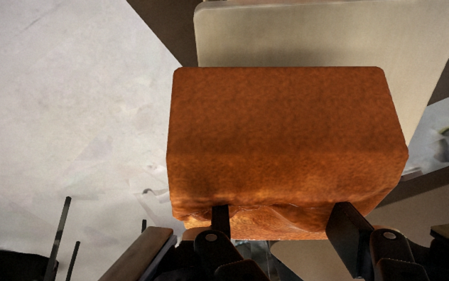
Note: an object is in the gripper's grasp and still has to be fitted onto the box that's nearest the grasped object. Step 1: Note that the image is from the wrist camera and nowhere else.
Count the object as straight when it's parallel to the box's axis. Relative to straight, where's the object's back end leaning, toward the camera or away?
It's leaning away from the camera.
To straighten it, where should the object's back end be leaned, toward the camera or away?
It should be leaned toward the camera.
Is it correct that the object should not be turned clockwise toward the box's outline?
Yes
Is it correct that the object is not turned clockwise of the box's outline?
No
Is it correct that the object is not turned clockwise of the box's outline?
No
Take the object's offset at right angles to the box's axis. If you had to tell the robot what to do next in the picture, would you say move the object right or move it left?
I'd say move it right.
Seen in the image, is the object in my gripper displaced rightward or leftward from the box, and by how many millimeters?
Leftward, 31.3 mm
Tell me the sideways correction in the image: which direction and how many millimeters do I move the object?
Right, 31.3 mm
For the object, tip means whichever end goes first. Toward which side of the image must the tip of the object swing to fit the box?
Left
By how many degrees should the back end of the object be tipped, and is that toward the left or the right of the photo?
4°, toward the right.
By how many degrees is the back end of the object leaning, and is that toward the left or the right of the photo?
4°, toward the left.
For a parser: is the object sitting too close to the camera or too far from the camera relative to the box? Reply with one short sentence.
It is too close to the camera.
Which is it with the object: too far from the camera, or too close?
Too close to the camera, 18.1 mm.
